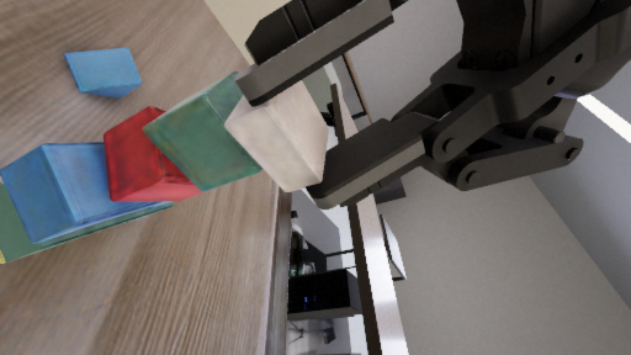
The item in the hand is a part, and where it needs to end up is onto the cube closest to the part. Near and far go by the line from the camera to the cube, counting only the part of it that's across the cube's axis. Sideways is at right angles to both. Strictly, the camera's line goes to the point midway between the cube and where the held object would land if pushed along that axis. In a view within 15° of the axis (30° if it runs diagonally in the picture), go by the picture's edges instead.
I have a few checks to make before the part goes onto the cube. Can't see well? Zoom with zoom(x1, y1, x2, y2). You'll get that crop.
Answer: zoom(110, 0, 420, 310)
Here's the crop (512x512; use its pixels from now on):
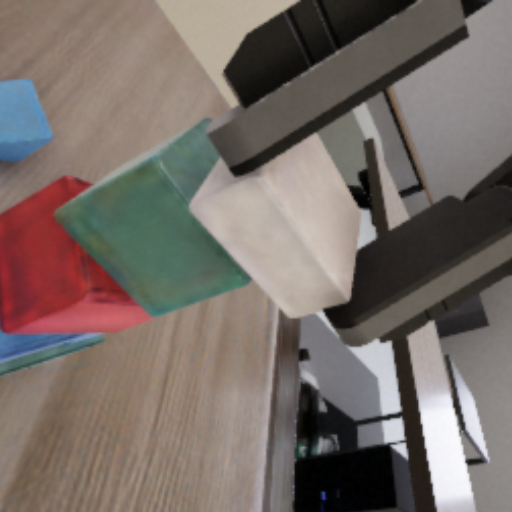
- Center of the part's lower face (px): x=263, y=224

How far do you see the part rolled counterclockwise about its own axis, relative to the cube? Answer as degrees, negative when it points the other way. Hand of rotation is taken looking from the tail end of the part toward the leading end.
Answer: 8

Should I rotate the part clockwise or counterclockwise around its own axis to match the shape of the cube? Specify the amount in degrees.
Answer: 8° clockwise

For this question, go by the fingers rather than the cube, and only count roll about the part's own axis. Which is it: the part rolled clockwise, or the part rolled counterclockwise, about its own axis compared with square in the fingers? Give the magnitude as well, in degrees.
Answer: 8° counterclockwise
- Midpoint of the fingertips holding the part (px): x=313, y=223

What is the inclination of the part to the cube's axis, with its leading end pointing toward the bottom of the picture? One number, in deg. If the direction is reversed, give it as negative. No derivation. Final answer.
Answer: -1
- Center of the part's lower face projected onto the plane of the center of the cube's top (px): x=234, y=236
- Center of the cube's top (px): x=230, y=196
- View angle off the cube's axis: 61°

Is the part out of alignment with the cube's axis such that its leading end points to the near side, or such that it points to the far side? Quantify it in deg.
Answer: 6° to the far side

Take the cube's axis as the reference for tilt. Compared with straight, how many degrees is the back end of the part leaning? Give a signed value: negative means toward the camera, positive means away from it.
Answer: -6°
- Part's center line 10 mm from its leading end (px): x=303, y=208

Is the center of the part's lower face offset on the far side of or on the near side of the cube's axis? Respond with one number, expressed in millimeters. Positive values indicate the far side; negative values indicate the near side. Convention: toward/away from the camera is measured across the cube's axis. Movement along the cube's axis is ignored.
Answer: -6.3

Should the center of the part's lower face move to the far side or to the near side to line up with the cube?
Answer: Far side
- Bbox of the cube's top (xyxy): [152, 113, 279, 287]
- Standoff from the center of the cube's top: 7.5 mm
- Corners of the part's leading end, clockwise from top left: x=236, y=125, x=312, y=234, x=290, y=322, x=183, y=207

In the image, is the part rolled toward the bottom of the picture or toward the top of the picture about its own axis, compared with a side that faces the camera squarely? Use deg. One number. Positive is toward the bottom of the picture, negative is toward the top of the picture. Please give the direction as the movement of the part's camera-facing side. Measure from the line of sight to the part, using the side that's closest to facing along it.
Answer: 28
